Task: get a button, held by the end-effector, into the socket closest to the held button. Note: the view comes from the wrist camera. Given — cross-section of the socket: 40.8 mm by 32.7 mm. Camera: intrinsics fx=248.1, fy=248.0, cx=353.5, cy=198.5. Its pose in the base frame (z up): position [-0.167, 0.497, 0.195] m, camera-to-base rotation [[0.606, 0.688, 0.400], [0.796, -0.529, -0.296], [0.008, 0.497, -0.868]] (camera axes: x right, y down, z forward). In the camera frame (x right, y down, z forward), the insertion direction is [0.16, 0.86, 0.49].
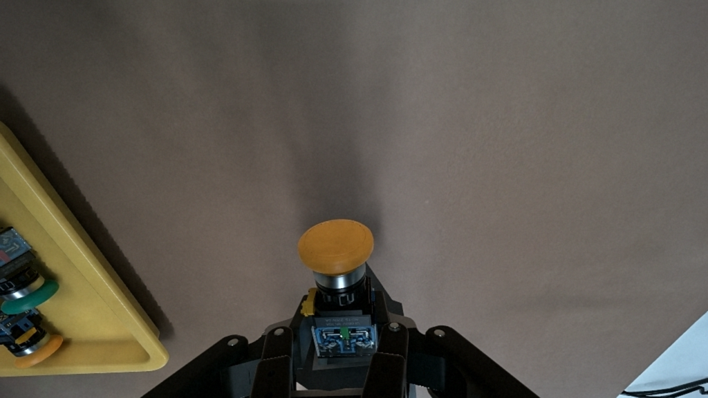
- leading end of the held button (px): (349, 336)
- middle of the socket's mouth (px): (350, 336)
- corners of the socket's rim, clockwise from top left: (323, 316), (379, 311), (383, 359), (317, 365)
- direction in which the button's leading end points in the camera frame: [0.09, 0.90, 0.43]
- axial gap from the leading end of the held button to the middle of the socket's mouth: 5 mm
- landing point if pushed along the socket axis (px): (350, 340)
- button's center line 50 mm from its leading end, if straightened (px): (333, 282)
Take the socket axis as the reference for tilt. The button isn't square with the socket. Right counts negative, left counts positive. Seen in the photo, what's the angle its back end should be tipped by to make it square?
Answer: 5.5°
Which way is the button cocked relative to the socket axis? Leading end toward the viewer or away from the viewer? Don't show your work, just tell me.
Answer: toward
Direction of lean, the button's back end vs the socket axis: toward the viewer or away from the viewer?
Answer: away
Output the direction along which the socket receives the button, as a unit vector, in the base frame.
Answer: [0.88, -0.47, 0.00]
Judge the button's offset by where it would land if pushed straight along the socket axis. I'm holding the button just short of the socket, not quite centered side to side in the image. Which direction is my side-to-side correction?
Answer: Rightward.
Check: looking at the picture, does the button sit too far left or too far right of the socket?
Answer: Too far left
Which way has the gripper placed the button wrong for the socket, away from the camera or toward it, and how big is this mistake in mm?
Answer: Toward the camera, 3 mm.
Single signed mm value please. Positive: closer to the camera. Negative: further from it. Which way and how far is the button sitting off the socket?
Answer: 3
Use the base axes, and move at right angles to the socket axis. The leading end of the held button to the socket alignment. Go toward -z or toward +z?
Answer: -z
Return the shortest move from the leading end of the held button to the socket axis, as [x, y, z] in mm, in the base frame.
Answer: [0.1, 0.1, -3.1]
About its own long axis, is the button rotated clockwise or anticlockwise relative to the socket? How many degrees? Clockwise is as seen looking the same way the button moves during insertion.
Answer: clockwise, 1.0°
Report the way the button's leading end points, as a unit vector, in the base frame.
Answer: [0.84, -0.53, 0.07]
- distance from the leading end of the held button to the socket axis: 3 mm
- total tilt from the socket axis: 6.1°
